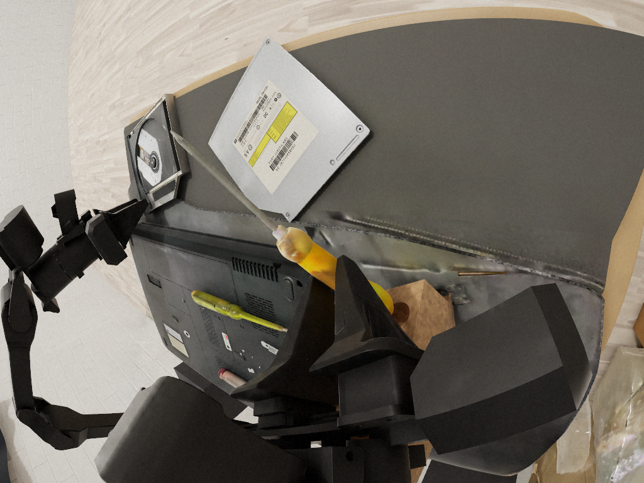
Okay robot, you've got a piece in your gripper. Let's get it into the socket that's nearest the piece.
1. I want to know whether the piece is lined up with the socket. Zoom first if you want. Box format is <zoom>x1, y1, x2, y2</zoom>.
<zoom>280, 220, 420, 360</zoom>
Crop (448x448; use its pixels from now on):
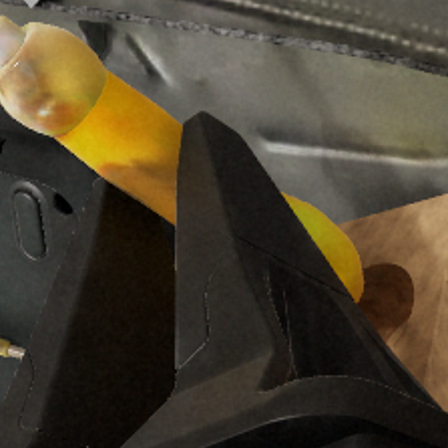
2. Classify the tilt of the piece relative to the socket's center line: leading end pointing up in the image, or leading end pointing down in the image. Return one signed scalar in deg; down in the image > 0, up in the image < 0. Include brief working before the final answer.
Leading end at [340, 296]
50 mm back along its center line: [156, 153]
If it were straight, that would be at [154, 157]
The difference has a component of 4.2 px up in the image
At about 5.92 px/mm, that's 4.2 / 5.92 = 0.7 mm
Its back end leans asin(0.7 / 50) = 1° that way, so its leading end points down in the image
Answer: 1
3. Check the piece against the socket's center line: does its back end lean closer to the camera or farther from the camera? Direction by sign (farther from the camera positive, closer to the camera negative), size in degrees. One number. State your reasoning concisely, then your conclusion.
Leading end at [340, 296]
50 mm back along its center line: [156, 153]
If it were straight, that would be at [154, 157]
The difference has a component of 0.5 px farther from the camera
At about 2.47 px/mm, that's 0.5 / 2.47 = 0.2 mm
Its back end leans asin(0.2 / 50) = 0° that way
Answer: 0
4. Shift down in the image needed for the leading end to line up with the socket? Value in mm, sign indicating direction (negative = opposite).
0.0
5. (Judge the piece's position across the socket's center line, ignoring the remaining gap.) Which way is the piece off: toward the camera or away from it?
Away from the camera, 6.8 mm.
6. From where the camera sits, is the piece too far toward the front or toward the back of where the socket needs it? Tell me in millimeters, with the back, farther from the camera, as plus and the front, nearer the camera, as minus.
+6.8 mm
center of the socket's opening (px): [364, 314]
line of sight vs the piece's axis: 51 degrees
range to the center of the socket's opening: 18.1 cm
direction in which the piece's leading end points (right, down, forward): [0.73, 0.59, 0.35]
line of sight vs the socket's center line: 49 degrees
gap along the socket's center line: 2.0 mm
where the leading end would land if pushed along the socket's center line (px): [346, 301]
